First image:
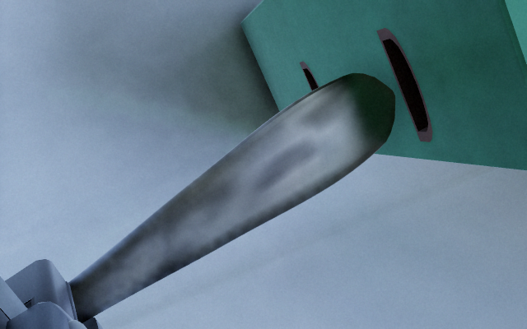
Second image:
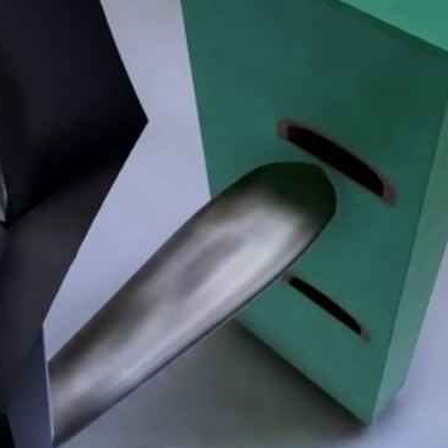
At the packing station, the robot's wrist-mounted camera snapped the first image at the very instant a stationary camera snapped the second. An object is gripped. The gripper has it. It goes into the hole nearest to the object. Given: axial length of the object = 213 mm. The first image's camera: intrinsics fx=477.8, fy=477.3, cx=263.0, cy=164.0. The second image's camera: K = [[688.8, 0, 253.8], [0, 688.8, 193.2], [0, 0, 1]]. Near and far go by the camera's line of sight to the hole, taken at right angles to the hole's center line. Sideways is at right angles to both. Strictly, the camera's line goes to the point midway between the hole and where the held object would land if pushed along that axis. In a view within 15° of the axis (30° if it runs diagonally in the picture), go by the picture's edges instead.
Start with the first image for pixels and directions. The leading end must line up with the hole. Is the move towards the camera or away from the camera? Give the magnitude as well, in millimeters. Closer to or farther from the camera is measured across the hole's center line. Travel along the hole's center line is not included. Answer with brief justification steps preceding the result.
The first image: leading end at (391, 93), hole at (408, 85)
The second image: leading end at (316, 168), hole at (333, 155)
Let g be the gap along the axis, d the offset away from the first image's camera, and s the offset downward in the first image
s ≈ -0.3 mm
In the first image it looks 4.2 mm out along the axis: 0.86 g + 0.5 d = 4.2
In the second image it looks -0.5 mm across the axis (down is positive): 0.6 d + 0.8 s = -0.5
Solving: g = 5.1 mm, d = -0.4 mm
So: 0.4 mm away
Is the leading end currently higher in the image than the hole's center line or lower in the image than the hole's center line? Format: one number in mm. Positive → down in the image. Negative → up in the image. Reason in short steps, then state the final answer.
Leading end at (391, 93), hole at (408, 85)
Gap along the axis ≈ 5.1 mm
Pushed straight in, it lands at (408, 84)
Its miss has a component of 1.2 px up in the image
Scale that way ≈ 4.05 px/mm
Offset = 1.2 / 4.05 = 0.3 mm
So: -0.3
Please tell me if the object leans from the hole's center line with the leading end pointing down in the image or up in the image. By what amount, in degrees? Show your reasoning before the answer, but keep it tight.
Leading end at (391, 93)
50 mm back along its center line: (223, 204)
If it were straight, that would be at (208, 185)
The difference has a component of 23.1 px down in the image
At about 4.58 px/mm, that's 23.1 / 4.58 = 5.0 mm
Its back end leans asin(5.0 / 50) = 6° that way, so its leading end points up in the image
So: 6 degrees up
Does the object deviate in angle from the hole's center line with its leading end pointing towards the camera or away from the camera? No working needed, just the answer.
away
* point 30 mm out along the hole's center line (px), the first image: (304, 138)
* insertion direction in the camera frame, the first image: [0.87, -0.44, 0.19]
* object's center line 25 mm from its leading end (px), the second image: (239, 240)
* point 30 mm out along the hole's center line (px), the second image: (233, 248)
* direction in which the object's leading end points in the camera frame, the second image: [0.61, -0.55, 0.57]
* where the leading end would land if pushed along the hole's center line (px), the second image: (332, 153)
